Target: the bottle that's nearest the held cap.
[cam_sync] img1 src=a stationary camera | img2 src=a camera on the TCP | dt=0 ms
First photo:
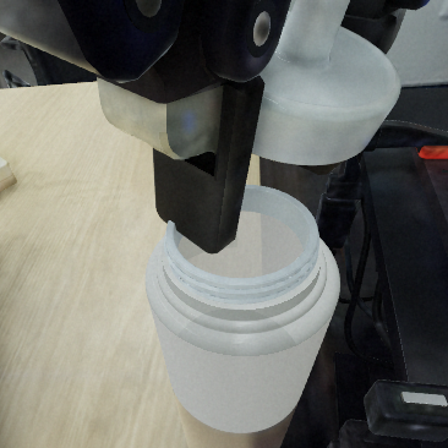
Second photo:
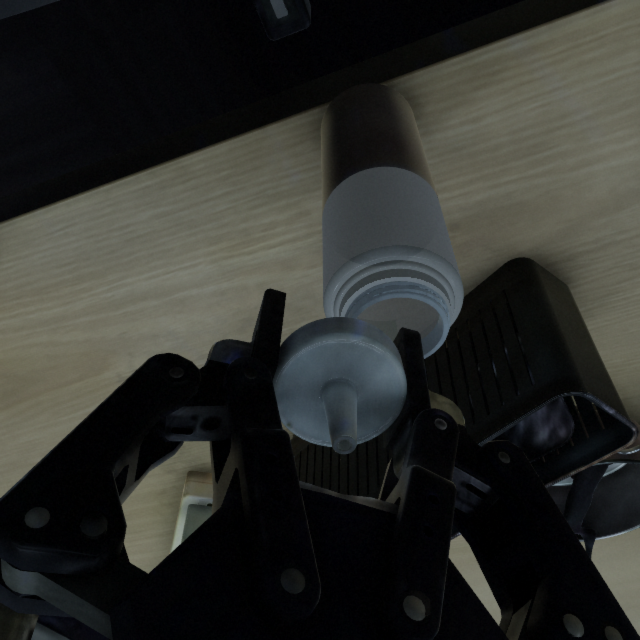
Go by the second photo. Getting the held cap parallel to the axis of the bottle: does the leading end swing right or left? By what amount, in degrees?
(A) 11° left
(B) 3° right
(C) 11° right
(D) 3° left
B

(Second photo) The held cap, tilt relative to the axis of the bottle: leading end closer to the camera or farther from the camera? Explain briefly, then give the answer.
If it were straight, the held cap would be seen about 49° from end-on
It's seen about 32° from end-on
Its rear end leans 49 - 32 = 17° closer to the camera, so its leading end points farther from the camera
Answer: Farther

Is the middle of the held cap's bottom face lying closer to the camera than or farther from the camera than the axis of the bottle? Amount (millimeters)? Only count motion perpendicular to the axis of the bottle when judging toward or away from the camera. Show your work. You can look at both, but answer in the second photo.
The second photo: leading end at (337, 374), bottle at (397, 332)
The first photo: leading end at (280, 104), bottle at (238, 226)
Let g be the gap along the axis, d the offset away from the second photo's camera, and s the offset to the right in the second photo
s ≈ -20.1 mm
In the second photo it looks 10.3 mm out along the axis: 0.71 g + 0.7 d + 0.05 s = 10.3
In the first photo it looks 7.9 mm across the axis (right is positive): -0.97 d - 0.24 s = 7.9
Solving: g = 19.0 mm, d = -3.2 mm
Answer: Closer, 3.2 mm
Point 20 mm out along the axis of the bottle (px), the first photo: (241, 146)
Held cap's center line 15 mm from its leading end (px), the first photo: (311, 28)
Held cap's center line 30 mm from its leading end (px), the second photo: (343, 436)
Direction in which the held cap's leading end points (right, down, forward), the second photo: [-0.03, -0.45, 0.89]
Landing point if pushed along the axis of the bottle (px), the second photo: (335, 330)
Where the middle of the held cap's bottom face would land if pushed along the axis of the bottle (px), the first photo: (271, 179)

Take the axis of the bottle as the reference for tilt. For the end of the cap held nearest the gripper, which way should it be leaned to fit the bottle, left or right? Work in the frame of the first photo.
left

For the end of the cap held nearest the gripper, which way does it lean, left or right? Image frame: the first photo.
right
